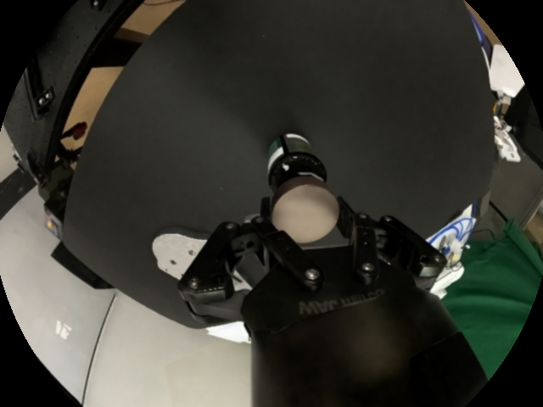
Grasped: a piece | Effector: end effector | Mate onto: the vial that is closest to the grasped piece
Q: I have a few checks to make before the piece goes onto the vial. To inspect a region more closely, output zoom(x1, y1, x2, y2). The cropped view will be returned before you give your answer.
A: zoom(240, 130, 360, 250)
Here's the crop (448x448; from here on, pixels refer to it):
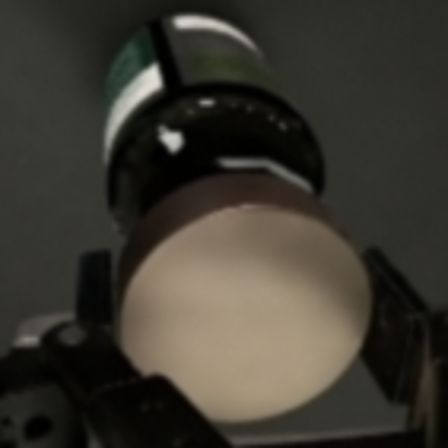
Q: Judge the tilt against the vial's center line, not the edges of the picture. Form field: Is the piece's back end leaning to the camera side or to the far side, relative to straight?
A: The back end leans 5° to the camera side.
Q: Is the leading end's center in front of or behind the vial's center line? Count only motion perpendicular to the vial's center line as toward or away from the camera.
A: In front
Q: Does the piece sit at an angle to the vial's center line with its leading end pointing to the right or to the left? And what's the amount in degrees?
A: Left, 1 degree
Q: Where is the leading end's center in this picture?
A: [234, 281]
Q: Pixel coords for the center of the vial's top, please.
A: [234, 242]
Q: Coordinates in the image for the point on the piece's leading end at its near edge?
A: [202, 177]
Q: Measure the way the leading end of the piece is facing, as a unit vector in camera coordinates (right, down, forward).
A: [-0.03, -0.50, 0.86]
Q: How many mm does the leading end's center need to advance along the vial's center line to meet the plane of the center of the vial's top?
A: 20.4 mm
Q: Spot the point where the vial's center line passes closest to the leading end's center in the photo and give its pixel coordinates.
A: [249, 289]
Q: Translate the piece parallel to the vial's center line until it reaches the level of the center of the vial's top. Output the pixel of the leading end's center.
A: [221, 234]
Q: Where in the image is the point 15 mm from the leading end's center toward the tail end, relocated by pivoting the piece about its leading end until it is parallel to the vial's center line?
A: [246, 322]
